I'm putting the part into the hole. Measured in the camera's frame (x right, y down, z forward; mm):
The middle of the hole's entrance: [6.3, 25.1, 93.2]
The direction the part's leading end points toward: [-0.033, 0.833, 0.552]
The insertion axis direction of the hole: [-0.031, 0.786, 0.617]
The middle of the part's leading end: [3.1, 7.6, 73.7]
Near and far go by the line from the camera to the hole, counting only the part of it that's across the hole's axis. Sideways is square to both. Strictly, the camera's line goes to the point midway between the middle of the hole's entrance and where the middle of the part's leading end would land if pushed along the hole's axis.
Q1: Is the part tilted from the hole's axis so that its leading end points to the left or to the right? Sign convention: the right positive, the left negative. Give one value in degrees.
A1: 0
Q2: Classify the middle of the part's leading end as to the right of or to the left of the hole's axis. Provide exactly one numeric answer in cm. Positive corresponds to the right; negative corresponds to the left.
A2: -0.34
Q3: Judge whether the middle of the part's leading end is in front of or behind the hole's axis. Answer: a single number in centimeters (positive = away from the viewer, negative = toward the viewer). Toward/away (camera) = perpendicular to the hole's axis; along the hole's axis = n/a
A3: -0.50
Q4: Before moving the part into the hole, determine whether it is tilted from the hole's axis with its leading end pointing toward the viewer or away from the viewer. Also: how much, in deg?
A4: 5° toward
